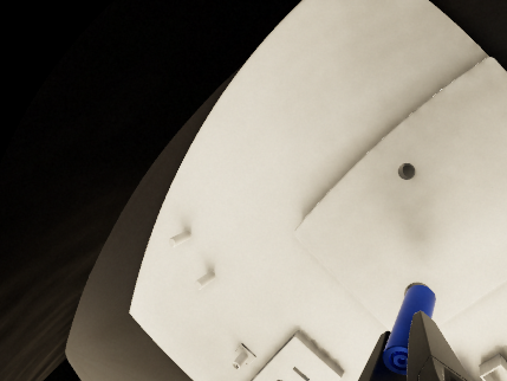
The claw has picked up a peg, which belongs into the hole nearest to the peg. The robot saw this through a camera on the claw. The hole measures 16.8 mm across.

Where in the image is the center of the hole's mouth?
(418, 295)
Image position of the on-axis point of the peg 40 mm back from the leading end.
(405, 347)
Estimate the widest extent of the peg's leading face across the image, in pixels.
31 px
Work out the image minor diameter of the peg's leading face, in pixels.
26 px
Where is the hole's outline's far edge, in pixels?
(414, 307)
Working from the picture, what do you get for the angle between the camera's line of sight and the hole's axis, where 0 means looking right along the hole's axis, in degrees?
26.3 degrees
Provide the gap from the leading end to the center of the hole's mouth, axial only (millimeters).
22.8 mm
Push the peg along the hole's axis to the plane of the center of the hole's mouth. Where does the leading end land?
(425, 281)
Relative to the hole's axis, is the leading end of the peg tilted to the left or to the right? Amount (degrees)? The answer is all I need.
right, 1.3 degrees
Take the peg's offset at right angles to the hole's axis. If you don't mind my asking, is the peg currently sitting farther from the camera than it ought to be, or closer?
closer
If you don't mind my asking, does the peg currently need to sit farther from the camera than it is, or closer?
farther
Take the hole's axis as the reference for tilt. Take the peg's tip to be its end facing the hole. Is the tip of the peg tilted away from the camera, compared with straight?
No
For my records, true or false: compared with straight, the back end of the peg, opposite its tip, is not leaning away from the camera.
False
